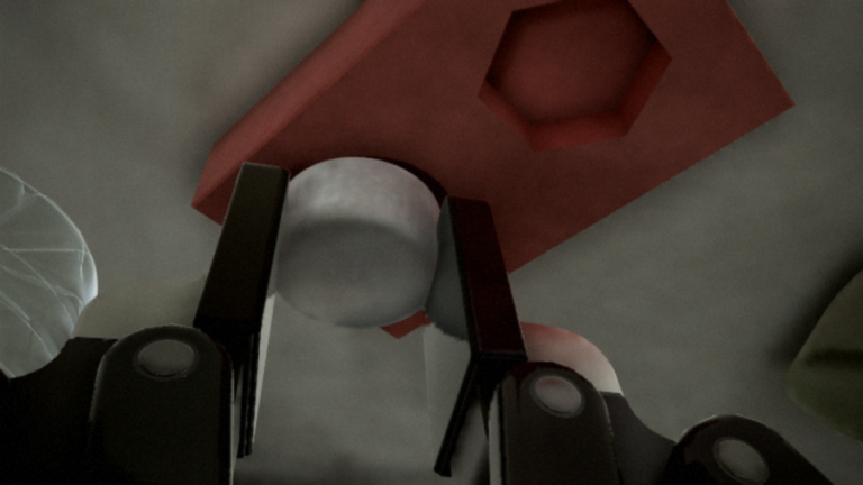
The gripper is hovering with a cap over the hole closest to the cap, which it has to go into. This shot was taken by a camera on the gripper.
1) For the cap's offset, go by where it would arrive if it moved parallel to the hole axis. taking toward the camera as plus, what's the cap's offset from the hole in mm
+4.3 mm
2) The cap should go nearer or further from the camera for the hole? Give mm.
Further, 4.3 mm.
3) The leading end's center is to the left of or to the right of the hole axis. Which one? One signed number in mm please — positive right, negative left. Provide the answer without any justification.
-2.4
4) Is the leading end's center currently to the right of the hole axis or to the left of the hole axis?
left
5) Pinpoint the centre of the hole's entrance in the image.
[373, 221]
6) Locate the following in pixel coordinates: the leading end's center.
[359, 222]
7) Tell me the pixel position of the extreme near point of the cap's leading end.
[365, 157]
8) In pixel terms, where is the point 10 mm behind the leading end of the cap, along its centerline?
[354, 265]
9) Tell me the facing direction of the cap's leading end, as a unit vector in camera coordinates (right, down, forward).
[0.01, -0.70, 0.72]
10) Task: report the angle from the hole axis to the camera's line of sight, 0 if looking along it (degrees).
43
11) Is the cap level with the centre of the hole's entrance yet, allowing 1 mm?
no
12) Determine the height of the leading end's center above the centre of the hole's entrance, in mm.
5.2
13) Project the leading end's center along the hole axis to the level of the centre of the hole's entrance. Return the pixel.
[362, 201]
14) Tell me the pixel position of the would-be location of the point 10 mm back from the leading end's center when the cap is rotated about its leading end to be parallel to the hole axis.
[354, 265]
